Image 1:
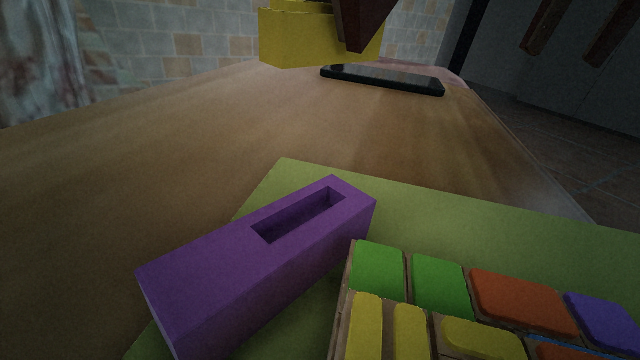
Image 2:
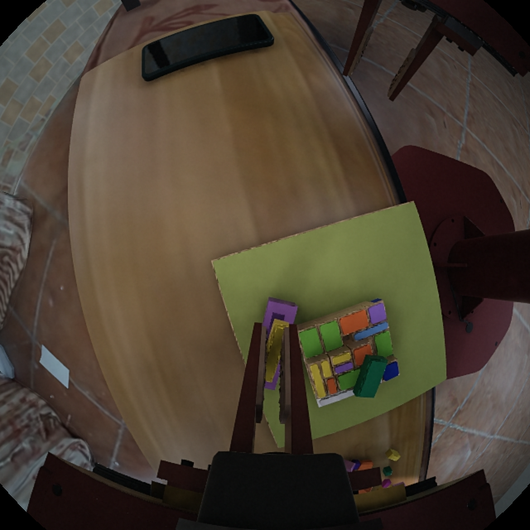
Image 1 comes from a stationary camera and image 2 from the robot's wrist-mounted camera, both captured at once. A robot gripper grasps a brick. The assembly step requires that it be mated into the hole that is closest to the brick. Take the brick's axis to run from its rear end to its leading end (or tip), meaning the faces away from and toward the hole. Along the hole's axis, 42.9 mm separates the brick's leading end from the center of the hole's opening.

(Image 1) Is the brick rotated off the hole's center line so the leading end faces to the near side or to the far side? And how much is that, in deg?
1 degree to the far side

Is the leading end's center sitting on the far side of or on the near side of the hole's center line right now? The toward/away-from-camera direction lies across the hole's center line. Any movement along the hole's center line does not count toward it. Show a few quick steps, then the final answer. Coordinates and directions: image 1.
Image 1: leading end at (325, 60), hole at (303, 210)
Image 2: leading end at (273, 347), hole at (273, 335)
Let g be the gap along the axis, d the offset away from image 1's camera, and s the offset to the right in image 1
s ≈ 1.8 mm
In image 1 it looks 36.0 mm out along the axis: 0.76 g + 0.65 d - 0.01 s = 36.0
In image 2 it looks 6.7 mm out along the axis: 0.28 g - 0.87 d - 0.41 s = 6.7
Solving: g = 42.9 mm, d = 5.3 mm
Answer: Far side

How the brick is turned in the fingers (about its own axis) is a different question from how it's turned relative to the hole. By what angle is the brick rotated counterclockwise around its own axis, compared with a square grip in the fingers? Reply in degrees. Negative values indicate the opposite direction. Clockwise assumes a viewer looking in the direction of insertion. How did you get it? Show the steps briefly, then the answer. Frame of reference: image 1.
Across its leading end, its midline runs from (314, 57) to (337, 64)
Square in the fingers, that would run from (312, 57) to (339, 63)
So it's rolled about 13° clockwise
Answer: -13
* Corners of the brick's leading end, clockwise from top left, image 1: (259, 60), (355, 54), (377, 60), (281, 69)
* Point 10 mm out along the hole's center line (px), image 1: (305, 184)
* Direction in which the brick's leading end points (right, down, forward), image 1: [-0.10, 0.82, 0.56]
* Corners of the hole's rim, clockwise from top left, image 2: (272, 312), (285, 315), (273, 357), (262, 354)
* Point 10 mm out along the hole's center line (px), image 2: (273, 339)
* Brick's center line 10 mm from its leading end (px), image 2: (273, 354)
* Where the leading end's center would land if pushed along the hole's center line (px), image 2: (272, 328)
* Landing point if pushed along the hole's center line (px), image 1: (309, 201)

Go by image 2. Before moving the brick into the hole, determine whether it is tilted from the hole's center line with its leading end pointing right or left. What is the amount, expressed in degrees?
0 degrees
